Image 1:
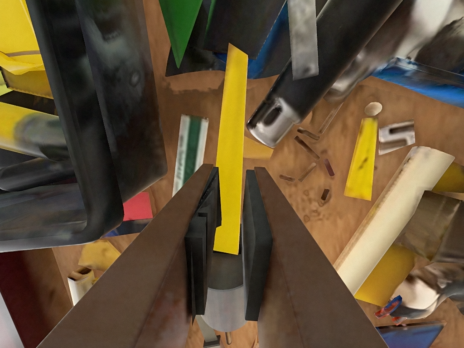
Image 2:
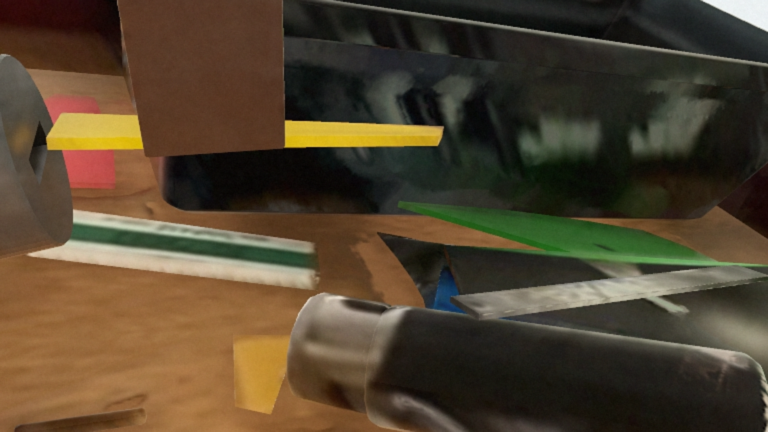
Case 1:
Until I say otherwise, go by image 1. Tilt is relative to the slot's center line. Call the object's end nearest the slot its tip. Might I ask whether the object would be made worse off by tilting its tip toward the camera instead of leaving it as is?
Yes
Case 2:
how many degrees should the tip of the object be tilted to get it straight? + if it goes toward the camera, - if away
-11°
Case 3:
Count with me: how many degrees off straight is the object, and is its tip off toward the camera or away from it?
11 degrees, toward the camera.
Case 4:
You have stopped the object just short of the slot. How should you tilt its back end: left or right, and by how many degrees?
Left, 7°
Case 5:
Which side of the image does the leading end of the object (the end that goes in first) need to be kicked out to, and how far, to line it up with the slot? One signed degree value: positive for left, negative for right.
-7°
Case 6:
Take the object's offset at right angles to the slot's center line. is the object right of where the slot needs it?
no
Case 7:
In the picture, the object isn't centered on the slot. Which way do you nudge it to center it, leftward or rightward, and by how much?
Rightward, 0.7 mm
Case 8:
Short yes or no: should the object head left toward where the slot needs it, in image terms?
No
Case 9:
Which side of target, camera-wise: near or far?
Near.
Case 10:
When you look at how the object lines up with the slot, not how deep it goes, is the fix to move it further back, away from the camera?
Yes
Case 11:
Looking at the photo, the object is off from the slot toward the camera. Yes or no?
Yes
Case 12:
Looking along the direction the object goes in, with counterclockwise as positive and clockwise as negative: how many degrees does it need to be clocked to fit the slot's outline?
6°
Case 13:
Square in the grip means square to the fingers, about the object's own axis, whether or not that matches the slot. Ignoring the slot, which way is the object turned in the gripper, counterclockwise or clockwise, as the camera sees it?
It's turned clockwise in the gripper.
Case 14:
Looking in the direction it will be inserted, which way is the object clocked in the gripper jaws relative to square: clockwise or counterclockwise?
Clockwise
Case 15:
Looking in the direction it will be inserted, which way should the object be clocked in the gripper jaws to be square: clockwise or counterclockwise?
Counterclockwise
